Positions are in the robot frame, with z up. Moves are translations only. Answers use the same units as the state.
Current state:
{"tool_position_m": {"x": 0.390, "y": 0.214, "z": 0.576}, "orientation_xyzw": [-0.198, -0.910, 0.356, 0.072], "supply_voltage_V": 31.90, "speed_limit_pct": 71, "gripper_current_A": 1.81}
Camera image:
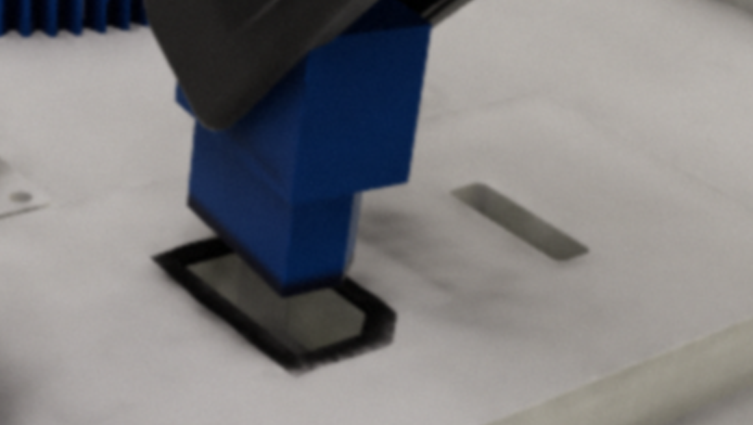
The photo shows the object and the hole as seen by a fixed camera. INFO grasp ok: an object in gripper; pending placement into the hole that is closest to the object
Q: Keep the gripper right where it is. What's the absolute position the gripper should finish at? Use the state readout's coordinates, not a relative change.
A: {"x": 0.390, "y": 0.214, "z": 0.576}
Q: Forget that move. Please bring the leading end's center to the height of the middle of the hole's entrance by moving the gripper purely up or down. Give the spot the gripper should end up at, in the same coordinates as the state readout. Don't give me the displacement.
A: {"x": 0.390, "y": 0.214, "z": 0.572}
